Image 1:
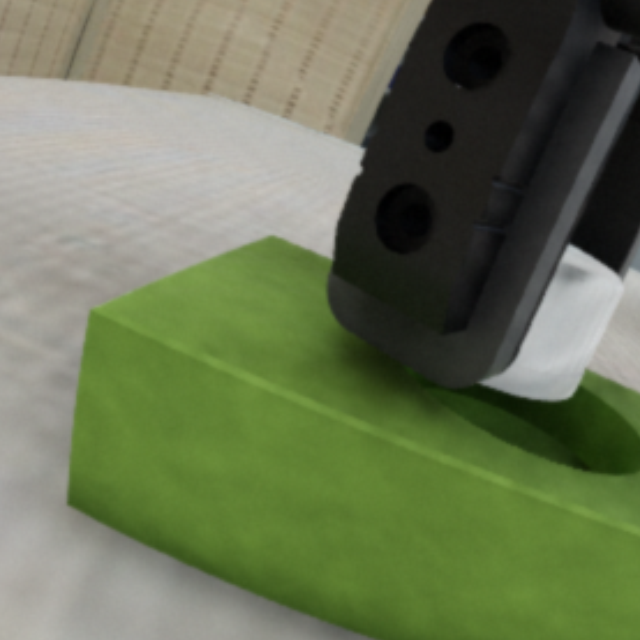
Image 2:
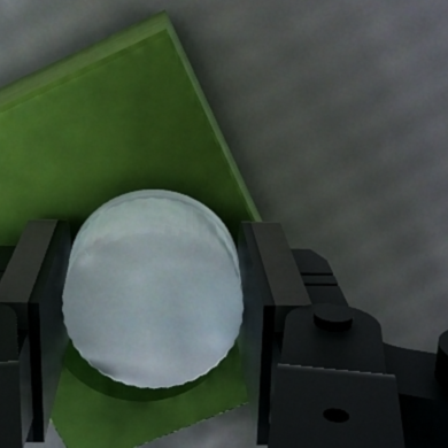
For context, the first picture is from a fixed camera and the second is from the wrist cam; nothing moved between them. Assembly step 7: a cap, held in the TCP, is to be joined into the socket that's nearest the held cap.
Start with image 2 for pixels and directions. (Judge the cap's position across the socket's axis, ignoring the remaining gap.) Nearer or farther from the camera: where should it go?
farther

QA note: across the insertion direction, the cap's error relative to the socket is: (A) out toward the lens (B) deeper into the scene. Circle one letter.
A

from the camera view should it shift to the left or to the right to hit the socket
to the left

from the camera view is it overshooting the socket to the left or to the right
to the right

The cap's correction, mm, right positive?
-2 mm
